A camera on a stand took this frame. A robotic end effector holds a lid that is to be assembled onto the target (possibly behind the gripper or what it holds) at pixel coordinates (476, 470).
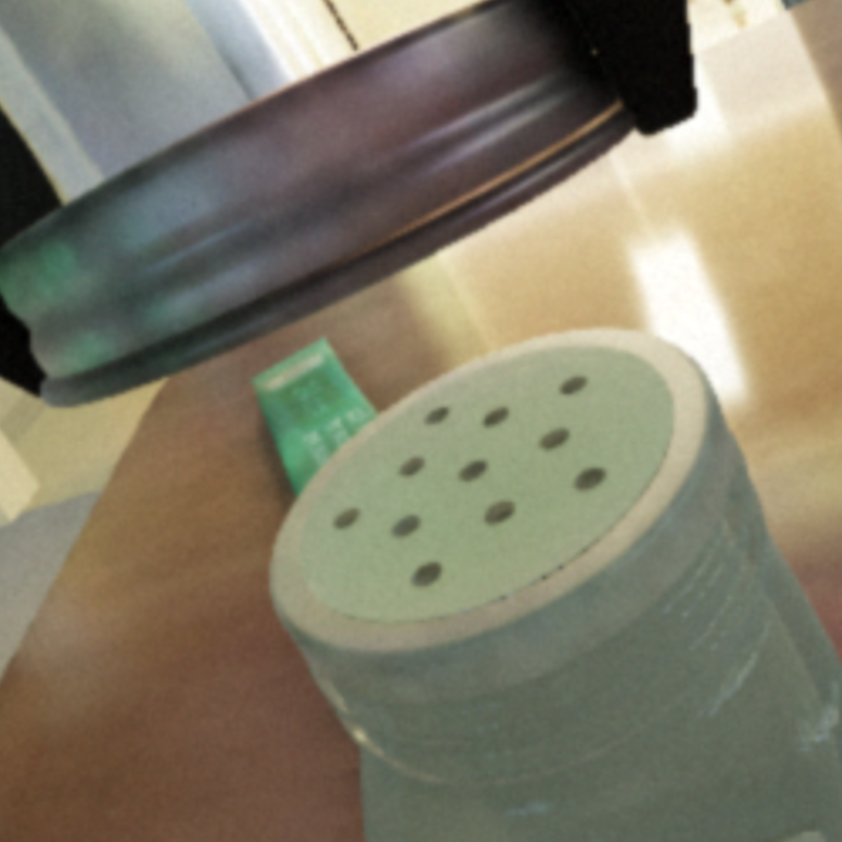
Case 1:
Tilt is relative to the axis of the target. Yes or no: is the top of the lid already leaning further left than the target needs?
no

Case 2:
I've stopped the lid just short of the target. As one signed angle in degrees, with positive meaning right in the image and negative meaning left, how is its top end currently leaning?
5°

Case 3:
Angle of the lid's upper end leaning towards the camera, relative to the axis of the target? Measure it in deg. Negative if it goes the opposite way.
-11

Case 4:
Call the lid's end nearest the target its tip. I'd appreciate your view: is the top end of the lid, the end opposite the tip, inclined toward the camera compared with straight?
No

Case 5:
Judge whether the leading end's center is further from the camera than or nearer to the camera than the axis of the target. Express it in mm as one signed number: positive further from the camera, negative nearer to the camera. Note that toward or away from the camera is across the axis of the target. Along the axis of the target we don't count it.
-4.1

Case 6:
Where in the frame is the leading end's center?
[343, 254]

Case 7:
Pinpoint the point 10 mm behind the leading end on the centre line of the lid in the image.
[276, 121]

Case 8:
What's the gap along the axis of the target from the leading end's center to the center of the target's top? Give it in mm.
21.7 mm

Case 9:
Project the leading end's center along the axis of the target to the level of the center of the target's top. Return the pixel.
[480, 500]

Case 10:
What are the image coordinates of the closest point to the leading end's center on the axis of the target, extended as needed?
[345, 234]
